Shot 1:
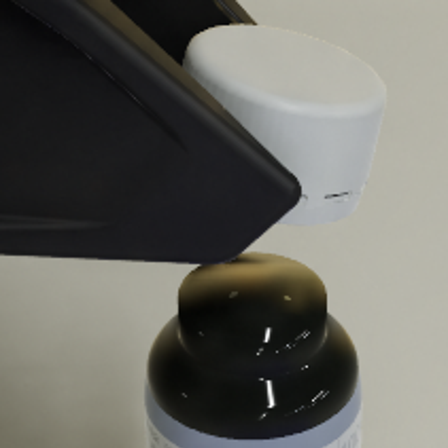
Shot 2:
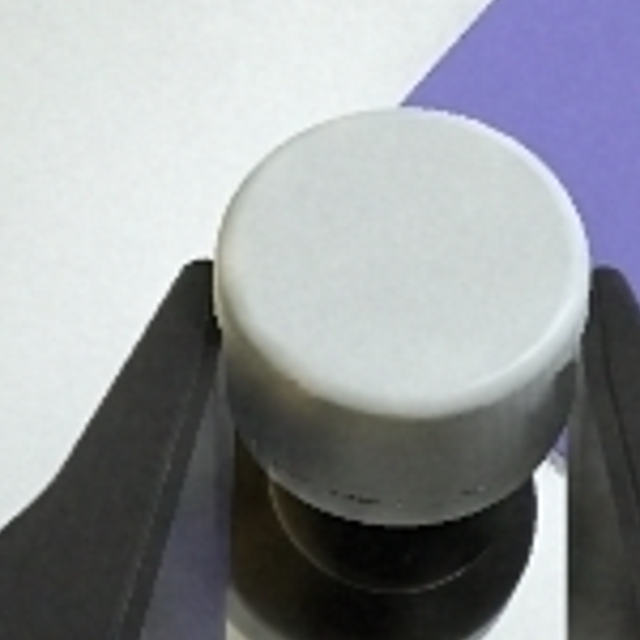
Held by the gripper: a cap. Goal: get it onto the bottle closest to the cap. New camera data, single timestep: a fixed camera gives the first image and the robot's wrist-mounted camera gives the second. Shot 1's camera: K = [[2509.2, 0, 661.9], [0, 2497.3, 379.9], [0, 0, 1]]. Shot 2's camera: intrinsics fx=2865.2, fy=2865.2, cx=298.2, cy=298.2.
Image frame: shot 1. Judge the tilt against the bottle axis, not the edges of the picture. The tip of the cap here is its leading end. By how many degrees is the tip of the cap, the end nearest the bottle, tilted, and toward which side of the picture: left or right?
13° to the left
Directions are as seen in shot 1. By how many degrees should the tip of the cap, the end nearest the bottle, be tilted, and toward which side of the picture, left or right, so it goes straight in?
13° to the right
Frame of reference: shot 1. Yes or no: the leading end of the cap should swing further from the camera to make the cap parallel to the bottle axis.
yes
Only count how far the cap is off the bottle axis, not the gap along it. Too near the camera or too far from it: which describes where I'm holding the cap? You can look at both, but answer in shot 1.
Too far from it.
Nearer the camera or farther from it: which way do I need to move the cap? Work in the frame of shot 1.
Nearer the camera.
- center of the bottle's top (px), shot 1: [252, 295]
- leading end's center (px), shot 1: [261, 179]
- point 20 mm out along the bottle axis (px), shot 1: [249, 143]
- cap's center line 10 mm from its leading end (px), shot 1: [282, 94]
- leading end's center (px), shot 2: [399, 374]
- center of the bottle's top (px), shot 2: [402, 454]
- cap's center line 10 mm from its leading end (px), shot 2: [401, 284]
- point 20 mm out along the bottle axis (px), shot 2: [480, 353]
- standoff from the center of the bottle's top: 13 mm
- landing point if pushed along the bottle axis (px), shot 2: [353, 440]
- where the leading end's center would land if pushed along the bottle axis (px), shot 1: [262, 278]
